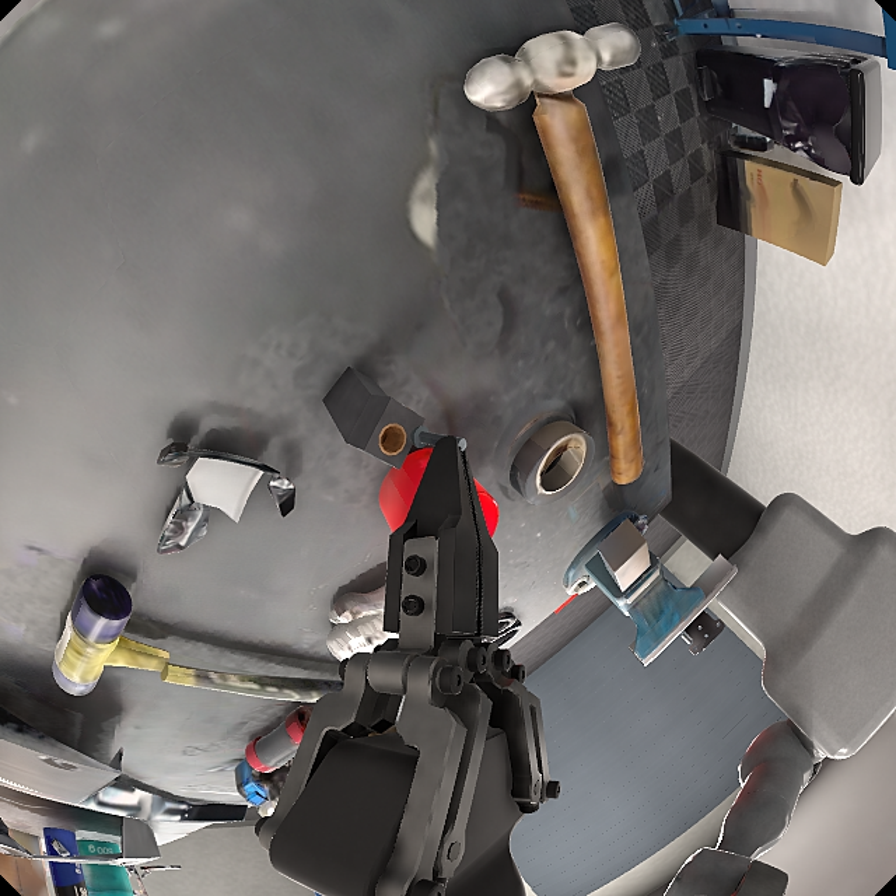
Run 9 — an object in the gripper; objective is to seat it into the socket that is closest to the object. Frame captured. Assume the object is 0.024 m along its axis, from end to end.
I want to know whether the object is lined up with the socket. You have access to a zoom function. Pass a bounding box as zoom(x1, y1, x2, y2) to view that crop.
zoom(350, 370, 490, 510)
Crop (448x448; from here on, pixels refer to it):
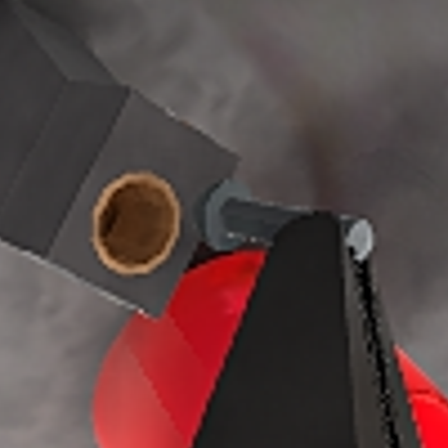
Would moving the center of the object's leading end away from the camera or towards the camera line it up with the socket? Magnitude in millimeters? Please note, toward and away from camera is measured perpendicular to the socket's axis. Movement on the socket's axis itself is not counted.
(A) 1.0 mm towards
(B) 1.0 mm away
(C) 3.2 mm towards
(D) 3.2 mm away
C
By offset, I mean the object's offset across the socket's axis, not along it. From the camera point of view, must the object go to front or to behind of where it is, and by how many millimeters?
To front, 3.2 mm
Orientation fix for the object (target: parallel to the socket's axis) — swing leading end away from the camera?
Yes
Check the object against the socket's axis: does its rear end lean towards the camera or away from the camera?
Away
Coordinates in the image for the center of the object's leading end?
[206, 210]
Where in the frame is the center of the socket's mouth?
[136, 223]
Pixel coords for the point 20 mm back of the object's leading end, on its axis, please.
[340, 237]
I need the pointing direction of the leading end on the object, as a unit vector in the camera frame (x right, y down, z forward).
[-0.71, -0.15, 0.69]
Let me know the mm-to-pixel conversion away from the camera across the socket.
8.0
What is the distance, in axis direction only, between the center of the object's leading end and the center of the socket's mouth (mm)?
8.5 mm
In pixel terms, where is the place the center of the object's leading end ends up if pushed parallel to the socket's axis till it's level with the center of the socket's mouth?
[169, 201]
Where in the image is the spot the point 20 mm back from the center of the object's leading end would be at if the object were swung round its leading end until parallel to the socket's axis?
[309, 238]
